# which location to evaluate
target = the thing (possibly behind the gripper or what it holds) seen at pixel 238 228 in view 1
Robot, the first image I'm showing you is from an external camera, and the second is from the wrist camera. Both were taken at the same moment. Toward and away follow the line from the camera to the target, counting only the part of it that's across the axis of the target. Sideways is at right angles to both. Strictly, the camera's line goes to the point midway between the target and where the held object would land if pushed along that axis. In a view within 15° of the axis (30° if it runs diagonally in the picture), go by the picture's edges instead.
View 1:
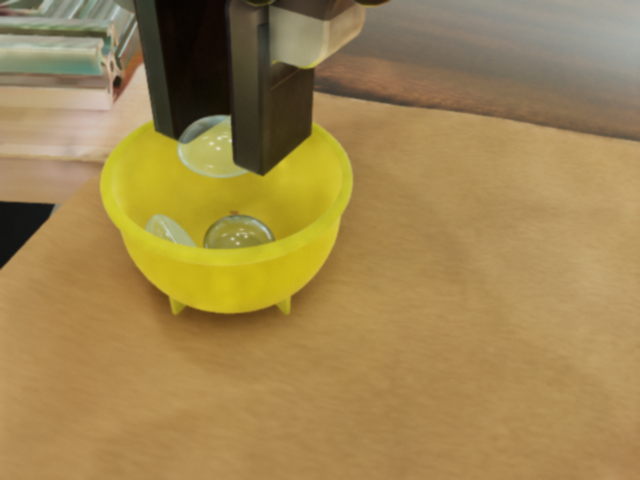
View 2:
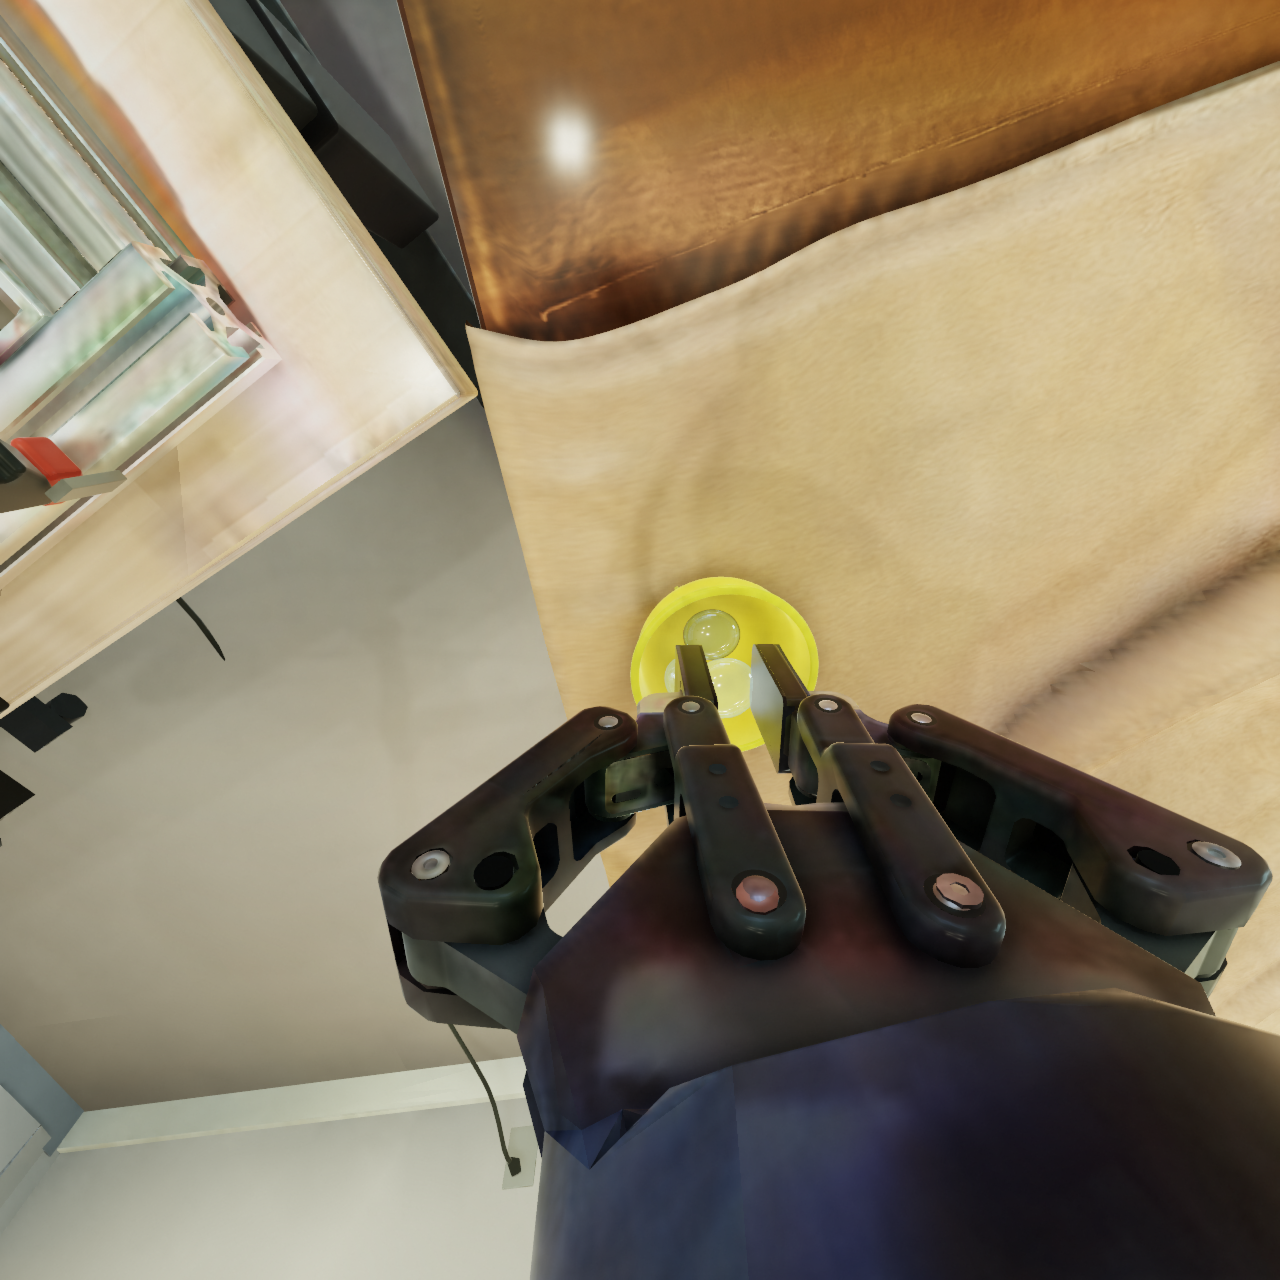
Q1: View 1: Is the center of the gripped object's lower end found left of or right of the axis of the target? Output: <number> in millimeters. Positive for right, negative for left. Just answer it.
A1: -2.6
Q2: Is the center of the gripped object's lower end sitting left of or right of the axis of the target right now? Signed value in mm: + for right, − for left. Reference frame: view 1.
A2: -2.6
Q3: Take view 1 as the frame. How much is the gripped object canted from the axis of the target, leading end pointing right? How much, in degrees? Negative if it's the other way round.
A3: 0
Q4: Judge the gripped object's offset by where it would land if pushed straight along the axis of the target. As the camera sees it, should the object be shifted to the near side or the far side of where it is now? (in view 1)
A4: the far side
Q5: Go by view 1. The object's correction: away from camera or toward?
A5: Away from the camera.
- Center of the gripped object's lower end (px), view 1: (222, 156)
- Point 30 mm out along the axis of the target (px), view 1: (232, 135)
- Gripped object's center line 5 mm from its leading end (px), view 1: (221, 138)
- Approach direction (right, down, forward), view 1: [-0.06, 0.71, 0.70]
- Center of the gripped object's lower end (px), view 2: (723, 684)
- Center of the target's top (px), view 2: (713, 642)
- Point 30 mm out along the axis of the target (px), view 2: (728, 681)
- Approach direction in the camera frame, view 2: [-0.03, -0.40, 0.92]
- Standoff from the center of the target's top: 25.6 mm
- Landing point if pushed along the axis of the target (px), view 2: (711, 650)
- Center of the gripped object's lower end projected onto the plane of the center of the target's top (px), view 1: (228, 233)
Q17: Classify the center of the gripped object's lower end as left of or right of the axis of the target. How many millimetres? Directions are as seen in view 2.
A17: Left, 1.8 mm
